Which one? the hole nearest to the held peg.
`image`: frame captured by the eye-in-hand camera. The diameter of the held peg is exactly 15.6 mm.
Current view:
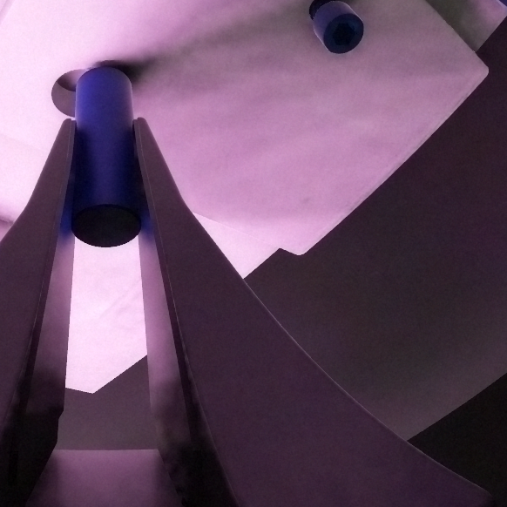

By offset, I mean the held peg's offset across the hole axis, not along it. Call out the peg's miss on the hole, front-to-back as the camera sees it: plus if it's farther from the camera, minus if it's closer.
-3.3 mm
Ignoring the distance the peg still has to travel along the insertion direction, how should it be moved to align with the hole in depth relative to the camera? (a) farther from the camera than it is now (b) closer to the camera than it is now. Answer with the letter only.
a
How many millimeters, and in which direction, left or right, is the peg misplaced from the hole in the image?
6.6 mm, right
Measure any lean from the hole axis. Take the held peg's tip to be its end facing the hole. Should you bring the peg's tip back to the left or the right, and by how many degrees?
The left, 3.4°
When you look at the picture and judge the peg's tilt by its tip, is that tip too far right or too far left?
The tip is too far right.
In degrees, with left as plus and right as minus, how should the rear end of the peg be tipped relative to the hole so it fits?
-3.4°
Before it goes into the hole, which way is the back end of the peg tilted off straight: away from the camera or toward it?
The back end is tilted 4.4° away from the camera.
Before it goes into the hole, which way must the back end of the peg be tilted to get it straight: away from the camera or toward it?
The back end must be tilted 4.4° toward the camera.
